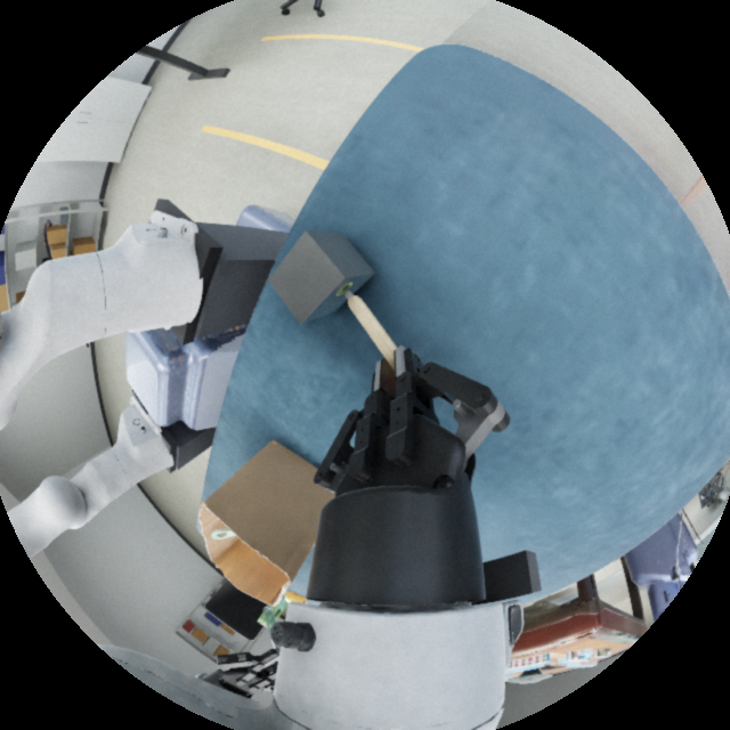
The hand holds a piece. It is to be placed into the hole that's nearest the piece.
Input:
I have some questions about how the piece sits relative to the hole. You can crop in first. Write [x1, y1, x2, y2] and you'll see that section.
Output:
[310, 250, 430, 370]
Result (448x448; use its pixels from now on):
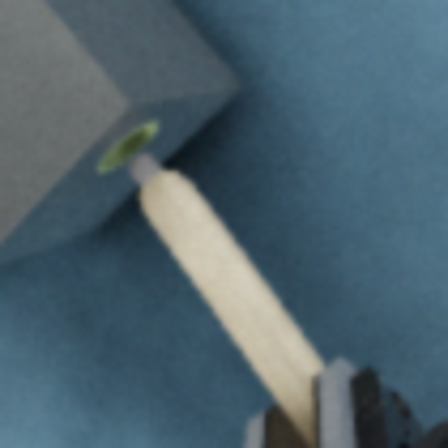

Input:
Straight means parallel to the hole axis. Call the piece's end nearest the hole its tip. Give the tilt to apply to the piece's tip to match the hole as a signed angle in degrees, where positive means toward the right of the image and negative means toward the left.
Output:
-2.3°

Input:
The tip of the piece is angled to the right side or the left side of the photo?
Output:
It is angled to the right side.

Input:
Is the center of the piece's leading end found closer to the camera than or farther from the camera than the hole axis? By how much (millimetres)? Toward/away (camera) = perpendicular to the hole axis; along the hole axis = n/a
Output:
Can't tell exactly from this view: probably between 1.0 mm closer and 17.0 mm farther. A closer look or another angle would help.

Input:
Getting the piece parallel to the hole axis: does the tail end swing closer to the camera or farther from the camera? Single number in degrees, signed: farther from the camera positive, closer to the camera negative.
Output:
4.4

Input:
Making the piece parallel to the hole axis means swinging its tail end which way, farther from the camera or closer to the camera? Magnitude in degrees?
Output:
4.4° farther

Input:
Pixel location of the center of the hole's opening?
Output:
(128, 147)

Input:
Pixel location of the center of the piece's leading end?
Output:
(137, 157)

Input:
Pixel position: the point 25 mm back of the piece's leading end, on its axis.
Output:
(201, 245)

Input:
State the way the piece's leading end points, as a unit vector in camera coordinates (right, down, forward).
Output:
[-0.58, -0.82, 0.04]

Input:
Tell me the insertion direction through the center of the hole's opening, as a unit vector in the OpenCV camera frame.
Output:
[-0.62, -0.79, -0.03]

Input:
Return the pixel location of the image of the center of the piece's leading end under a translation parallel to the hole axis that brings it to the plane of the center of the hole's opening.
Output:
(130, 148)

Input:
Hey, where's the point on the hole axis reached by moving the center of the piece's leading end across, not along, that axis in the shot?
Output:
(136, 156)
